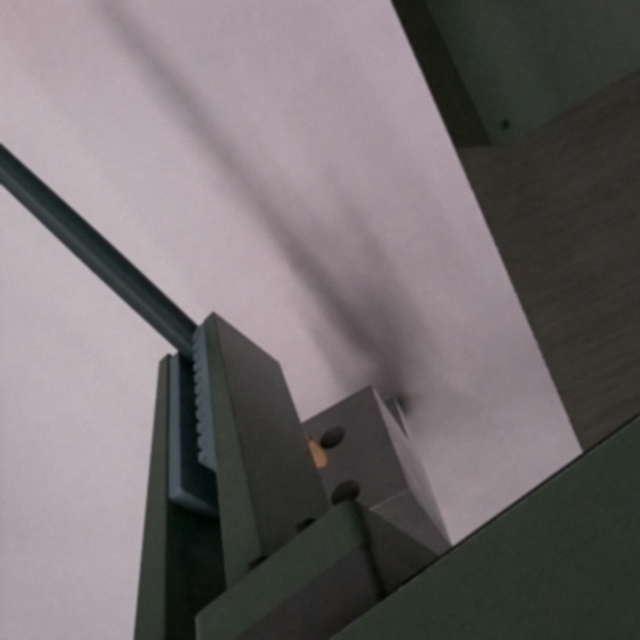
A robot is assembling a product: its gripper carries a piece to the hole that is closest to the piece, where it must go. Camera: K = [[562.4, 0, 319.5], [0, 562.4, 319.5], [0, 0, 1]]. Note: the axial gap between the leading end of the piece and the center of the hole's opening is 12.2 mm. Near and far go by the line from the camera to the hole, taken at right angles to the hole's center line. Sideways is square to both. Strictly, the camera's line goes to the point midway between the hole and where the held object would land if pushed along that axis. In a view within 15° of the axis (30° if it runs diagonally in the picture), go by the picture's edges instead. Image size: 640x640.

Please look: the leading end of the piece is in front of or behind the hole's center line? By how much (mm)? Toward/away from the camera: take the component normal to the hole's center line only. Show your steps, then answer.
Leading end at (324,465), hole at (345,493)
Gap along the axis ≈ 12.2 mm
Pushed straight in, it lands at (346,491)
Its miss has a component of 0.6 px away from the viewer
Scale that way ≈ 2.52 px/mm
Offset = 0.6 / 2.52 = 0.2 mm
Final answer: behind, 0.2 mm

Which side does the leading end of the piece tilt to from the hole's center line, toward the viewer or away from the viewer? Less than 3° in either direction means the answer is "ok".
toward

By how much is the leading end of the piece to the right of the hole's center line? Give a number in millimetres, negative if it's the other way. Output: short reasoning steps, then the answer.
Leading end at (324,465), hole at (345,493)
Gap along the axis ≈ 12.2 mm
Pushed straight in, it lands at (346,491)
Its miss has a component of 1.9 px to the right
Scale that way ≈ 3.61 px/mm
Offset = 1.9 / 3.61 = 0.5 mm
Final answer: 0.5

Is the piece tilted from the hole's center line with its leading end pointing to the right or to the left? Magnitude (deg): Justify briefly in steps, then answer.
Leading end at (324,465)
50 mm back along its center line: (189,339)
If it were straight, that would be at (216,333)
The difference has a component of 25.3 px to the left
At about 4.26 px/mm, that's 25.3 / 4.26 = 5.9 mm
Its rear end leans asin(5.9 / 50) = 7° that way, so its leading end points to the right
Final answer: right, 7°

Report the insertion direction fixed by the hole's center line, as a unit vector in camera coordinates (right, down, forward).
[0.50, 0.73, 0.47]

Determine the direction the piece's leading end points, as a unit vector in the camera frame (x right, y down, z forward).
[0.67, 0.69, 0.26]

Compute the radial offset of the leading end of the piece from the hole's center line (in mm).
0.6 mm

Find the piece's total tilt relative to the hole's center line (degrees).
15°
